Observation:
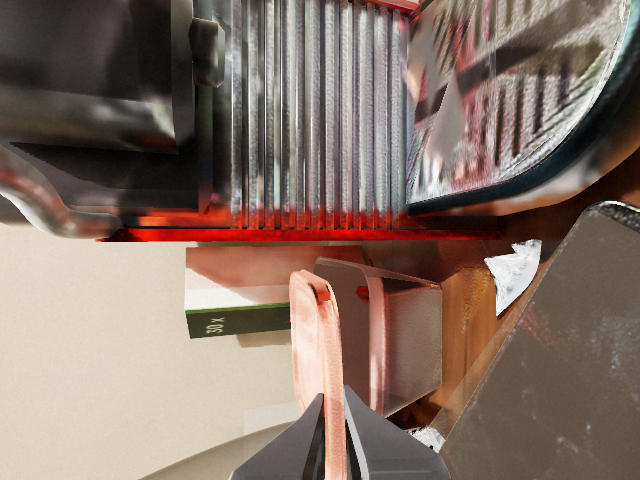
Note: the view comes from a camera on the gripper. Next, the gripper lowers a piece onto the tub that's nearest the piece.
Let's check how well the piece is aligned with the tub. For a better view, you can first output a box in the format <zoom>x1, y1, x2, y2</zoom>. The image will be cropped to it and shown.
<zoom>180, 90, 570, 480</zoom>
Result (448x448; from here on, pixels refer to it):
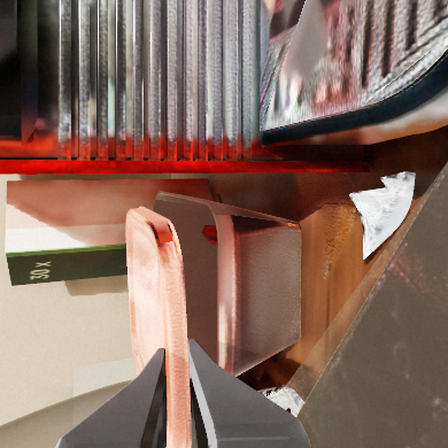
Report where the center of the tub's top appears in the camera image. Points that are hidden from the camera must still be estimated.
[178, 275]
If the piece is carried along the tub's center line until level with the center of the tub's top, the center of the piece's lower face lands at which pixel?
[187, 303]
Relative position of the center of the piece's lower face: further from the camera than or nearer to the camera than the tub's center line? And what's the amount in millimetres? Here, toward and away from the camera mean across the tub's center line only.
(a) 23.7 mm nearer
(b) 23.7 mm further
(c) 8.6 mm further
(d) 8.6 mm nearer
d
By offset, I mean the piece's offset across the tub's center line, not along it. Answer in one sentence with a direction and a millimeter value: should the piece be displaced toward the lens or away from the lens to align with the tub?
It should be displaced 8.6 mm away from the lens.
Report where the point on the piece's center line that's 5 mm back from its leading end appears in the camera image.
[149, 308]
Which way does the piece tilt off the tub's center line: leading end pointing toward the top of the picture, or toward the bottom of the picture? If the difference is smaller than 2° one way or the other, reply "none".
none
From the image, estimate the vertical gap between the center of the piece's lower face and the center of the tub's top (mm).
17.5
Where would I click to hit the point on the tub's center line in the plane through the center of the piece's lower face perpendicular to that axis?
[150, 278]
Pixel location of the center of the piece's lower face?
[158, 307]
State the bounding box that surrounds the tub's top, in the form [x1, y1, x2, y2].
[152, 188, 219, 409]
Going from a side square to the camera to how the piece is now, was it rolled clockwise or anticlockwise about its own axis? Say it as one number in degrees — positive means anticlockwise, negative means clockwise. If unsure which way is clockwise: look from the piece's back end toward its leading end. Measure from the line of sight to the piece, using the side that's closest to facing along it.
-21
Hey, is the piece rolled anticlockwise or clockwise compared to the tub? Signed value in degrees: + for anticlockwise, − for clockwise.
+1
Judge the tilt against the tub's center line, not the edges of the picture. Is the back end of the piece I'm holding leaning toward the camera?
No.
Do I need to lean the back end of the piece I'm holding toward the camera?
Yes.
